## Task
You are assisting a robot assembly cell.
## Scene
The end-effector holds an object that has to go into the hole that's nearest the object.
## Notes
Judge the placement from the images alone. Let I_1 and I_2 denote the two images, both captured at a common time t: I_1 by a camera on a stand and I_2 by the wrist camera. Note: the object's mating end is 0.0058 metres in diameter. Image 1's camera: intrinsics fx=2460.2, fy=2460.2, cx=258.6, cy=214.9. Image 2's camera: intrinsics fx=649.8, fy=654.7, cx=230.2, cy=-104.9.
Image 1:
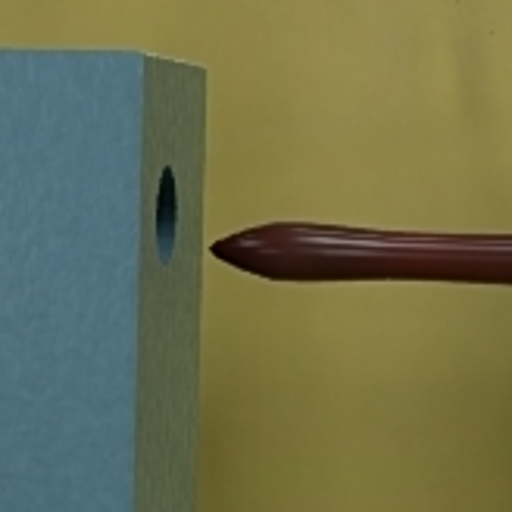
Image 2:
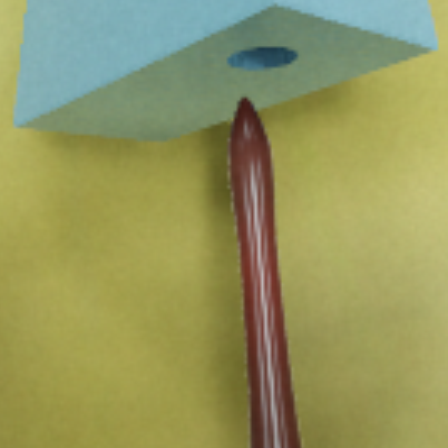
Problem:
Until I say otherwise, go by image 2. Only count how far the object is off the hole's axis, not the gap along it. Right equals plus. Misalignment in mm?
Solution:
-3 mm

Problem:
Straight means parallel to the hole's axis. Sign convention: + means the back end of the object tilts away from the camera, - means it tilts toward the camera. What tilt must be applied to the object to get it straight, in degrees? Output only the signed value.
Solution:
-2

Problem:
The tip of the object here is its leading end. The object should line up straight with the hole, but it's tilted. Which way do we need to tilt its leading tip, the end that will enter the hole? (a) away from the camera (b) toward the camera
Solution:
a

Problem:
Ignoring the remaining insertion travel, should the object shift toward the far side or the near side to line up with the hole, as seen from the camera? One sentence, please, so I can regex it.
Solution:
It should shift toward the near side.
